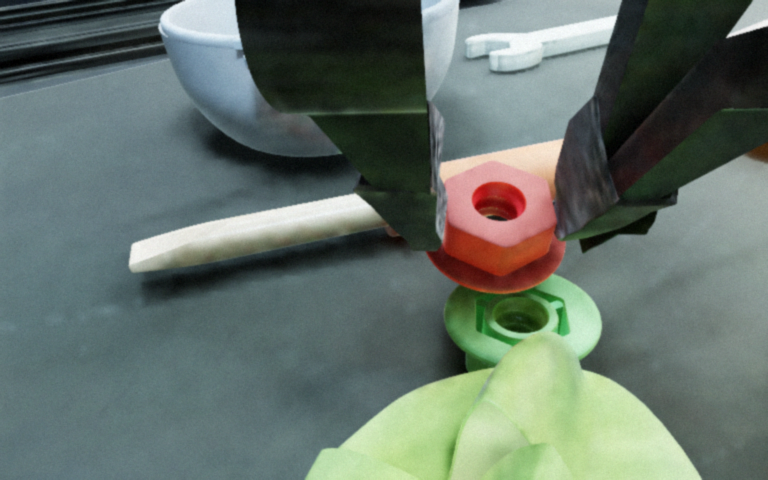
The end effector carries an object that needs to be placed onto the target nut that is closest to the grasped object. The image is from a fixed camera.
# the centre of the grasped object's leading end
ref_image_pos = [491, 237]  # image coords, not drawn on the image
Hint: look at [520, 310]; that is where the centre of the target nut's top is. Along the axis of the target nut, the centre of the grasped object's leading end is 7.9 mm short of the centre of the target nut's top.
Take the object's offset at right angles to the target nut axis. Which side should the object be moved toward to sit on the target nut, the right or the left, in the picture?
right
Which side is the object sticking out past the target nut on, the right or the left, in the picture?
left
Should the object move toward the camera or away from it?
toward
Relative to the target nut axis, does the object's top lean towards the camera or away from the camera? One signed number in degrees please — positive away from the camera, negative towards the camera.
-16.5
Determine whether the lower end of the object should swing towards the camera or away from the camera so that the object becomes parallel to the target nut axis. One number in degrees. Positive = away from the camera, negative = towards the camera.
-16.5
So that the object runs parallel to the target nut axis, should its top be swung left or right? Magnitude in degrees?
left, 6.4 degrees
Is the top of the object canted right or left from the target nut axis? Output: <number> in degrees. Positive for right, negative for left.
6.4
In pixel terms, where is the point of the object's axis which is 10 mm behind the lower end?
[497, 209]
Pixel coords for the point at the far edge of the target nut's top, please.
[521, 265]
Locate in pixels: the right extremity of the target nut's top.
[602, 316]
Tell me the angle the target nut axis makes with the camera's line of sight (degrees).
50.3 degrees
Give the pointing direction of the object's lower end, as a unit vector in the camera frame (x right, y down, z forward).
[0.02, 0.64, 0.77]
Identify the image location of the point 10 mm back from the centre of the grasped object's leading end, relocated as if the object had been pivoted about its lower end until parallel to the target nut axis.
[493, 201]
